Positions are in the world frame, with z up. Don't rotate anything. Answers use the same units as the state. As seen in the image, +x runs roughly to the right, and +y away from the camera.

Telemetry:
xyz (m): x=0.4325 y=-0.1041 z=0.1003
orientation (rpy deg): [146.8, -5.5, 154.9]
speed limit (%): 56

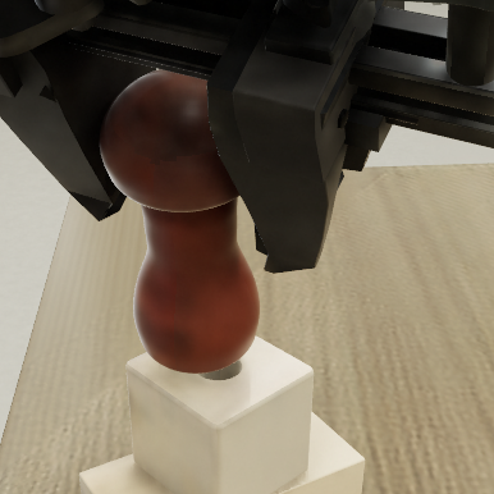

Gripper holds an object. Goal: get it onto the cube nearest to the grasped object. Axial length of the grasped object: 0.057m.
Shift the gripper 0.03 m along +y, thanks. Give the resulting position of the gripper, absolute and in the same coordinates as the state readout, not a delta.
x=0.4325 y=-0.0741 z=0.1003
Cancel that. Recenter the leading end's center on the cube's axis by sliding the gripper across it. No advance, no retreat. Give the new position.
x=0.4366 y=-0.1004 z=0.1003
